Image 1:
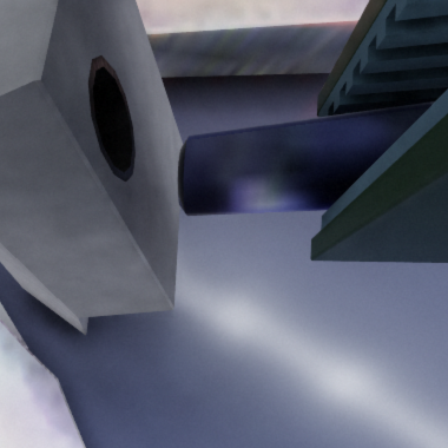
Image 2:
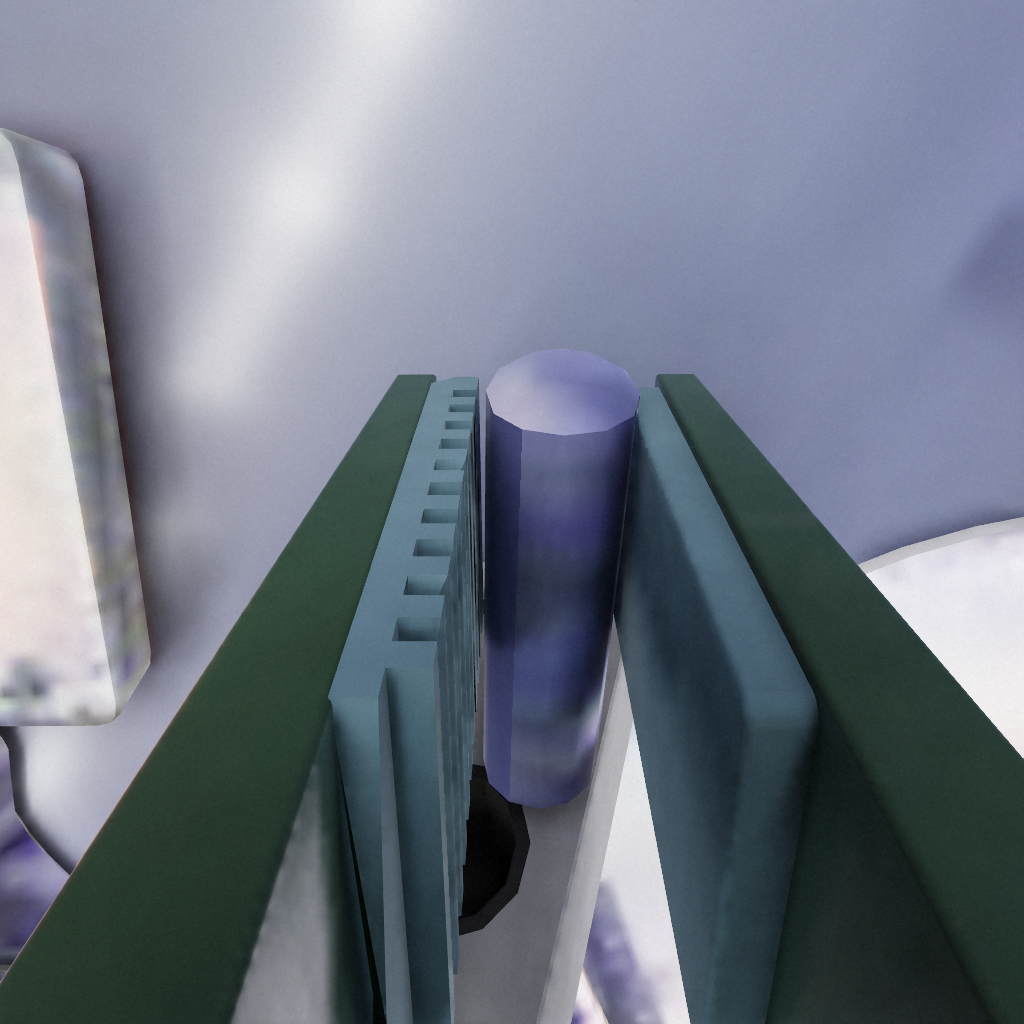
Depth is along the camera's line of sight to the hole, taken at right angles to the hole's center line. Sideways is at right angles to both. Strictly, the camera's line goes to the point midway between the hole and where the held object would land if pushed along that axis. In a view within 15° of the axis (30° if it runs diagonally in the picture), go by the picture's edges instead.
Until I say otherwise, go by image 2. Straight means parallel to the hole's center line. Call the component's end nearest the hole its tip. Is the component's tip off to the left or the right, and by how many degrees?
The left, 8°

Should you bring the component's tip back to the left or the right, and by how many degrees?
The right, 8°

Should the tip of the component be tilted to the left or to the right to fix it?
The tip should be tilted to the right.

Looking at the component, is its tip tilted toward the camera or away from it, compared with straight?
toward

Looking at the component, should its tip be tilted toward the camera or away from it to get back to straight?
away

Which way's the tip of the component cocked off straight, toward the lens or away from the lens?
Toward

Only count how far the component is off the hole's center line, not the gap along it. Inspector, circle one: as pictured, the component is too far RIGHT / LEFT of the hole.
Right

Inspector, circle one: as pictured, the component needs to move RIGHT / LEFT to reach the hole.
Left
